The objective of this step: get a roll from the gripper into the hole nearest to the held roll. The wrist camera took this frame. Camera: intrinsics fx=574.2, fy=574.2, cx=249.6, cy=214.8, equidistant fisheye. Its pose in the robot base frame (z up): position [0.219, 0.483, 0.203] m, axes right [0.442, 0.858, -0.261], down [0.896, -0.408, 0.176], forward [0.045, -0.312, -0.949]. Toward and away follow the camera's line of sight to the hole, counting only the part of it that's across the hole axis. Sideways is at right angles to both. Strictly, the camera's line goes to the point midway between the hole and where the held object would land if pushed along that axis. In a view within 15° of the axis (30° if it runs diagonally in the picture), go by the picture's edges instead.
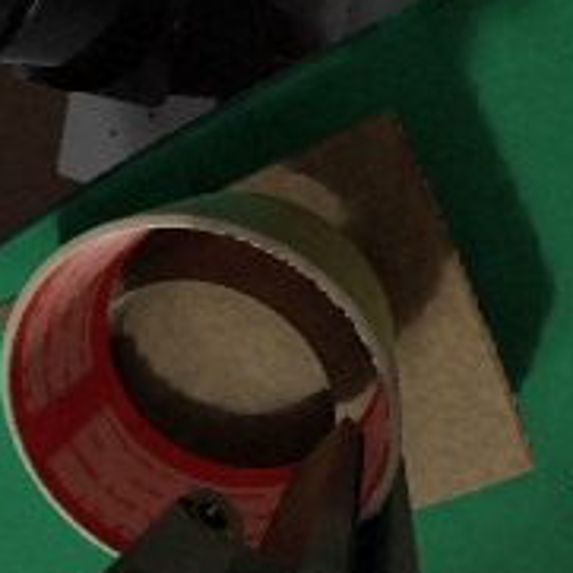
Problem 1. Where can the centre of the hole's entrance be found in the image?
(198, 410)
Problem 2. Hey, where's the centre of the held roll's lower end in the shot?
(238, 344)
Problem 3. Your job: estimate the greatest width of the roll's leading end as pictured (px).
301 px
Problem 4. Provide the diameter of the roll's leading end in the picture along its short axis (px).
275 px
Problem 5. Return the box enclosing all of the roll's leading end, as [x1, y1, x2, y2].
[99, 192, 393, 474]
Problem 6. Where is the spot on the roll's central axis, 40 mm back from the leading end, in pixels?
(194, 409)
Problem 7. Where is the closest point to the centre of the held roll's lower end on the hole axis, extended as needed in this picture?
(186, 427)
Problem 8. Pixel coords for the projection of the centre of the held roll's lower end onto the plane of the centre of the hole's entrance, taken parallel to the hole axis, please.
(249, 329)
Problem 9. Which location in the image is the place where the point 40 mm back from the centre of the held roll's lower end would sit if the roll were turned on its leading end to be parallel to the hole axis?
(183, 418)
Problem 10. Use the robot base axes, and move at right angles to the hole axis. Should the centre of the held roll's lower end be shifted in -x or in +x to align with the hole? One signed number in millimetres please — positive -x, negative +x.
-18.2
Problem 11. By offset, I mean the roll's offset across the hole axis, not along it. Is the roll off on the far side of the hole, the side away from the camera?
No
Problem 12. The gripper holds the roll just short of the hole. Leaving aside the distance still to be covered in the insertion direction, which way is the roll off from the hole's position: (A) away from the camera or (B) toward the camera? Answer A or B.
B
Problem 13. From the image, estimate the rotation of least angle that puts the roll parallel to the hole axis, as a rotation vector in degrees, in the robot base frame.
[5, 2, 0]
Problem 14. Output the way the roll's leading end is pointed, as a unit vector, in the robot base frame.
[0.03, -0.08, -1.00]
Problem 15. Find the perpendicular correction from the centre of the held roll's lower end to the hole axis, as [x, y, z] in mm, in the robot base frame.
[18.2, -27.5, 0.0]
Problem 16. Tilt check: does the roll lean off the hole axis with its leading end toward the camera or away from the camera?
away
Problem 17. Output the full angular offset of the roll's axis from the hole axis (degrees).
5 degrees
